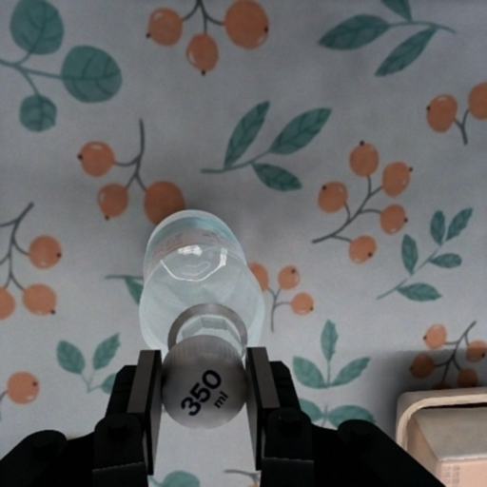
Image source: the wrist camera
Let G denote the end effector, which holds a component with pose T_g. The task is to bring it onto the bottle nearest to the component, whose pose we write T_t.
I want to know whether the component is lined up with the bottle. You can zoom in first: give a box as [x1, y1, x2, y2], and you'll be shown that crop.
[140, 290, 290, 440]
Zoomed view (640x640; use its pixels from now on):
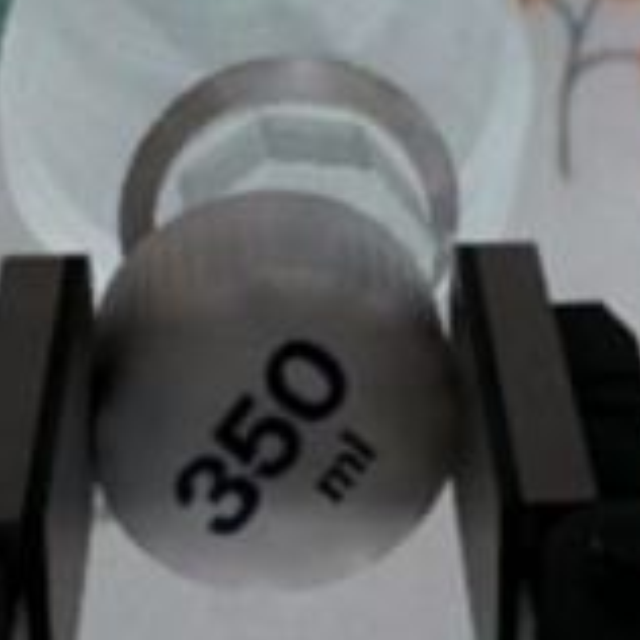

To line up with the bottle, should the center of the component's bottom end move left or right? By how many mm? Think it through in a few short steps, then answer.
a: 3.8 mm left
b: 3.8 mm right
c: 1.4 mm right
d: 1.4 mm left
Leading end at (266, 347), bottle at (302, 284)
Gap along the axis ≈ 10.2 mm
Pushed straight on, it lands at (259, 294)
Its miss has a component of 43.5 px left
Scale that way ≈ 11.33 px/mm
Offset = 43.5 / 11.33 = 3.8 mm
So: b

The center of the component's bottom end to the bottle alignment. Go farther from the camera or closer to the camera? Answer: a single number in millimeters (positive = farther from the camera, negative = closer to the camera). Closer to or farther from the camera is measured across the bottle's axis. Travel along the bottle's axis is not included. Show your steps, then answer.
Leading end at (266, 347), bottle at (302, 284)
Gap along the axis ≈ 10.2 mm
Pushed straight on, it lands at (259, 294)
Its miss has a component of 3.0 px farther from the camera
Scale that way ≈ 10.37 px/mm
Offset = 3.0 / 10.37 = 0.3 mm
So: -0.3

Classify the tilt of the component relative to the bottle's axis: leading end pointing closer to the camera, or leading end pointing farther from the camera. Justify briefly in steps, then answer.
If it were straight, the component would be seen about 27° from end-on
It's seen about 30° from end-on
Its back end leans 30 - 27 = 3° farther from the camera, so its leading end points closer to the camera
So: Closer
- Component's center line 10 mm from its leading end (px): (274, 410)
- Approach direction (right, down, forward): [-0.13, -0.23, 0.96]
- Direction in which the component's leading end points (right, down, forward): [-0.14, -0.29, 0.95]
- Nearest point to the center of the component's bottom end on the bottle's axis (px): (310, 336)
